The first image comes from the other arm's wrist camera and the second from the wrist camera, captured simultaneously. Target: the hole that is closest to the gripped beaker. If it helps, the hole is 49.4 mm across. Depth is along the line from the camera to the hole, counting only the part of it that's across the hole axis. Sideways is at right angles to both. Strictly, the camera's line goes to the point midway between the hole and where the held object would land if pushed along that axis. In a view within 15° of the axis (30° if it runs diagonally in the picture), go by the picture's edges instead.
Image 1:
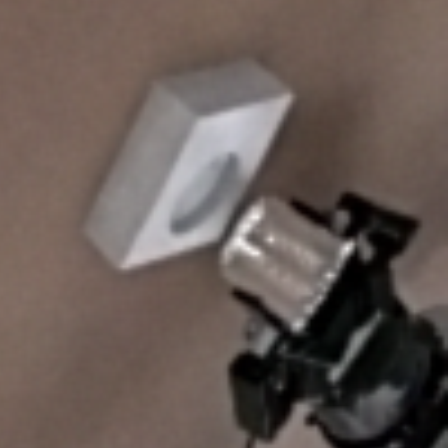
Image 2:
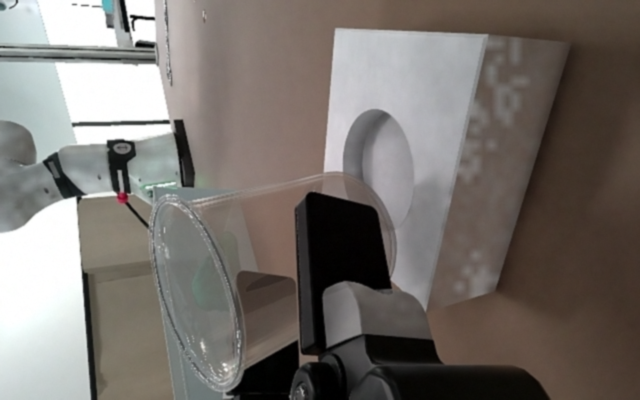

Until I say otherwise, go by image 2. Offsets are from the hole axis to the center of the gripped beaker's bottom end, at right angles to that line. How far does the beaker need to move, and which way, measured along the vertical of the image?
21.1 mm toward the top
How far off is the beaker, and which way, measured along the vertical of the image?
21.1 mm toward the bottom
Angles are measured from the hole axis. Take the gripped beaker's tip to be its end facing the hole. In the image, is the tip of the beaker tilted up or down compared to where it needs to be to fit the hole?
up
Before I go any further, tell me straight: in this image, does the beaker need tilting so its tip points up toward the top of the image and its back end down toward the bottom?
No
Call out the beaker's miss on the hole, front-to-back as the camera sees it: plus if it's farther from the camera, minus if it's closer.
-12.3 mm
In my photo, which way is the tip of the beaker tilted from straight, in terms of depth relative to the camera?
Away from the camera
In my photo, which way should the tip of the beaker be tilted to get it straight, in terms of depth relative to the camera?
Toward the camera
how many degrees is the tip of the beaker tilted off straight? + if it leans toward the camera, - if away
-14.7°
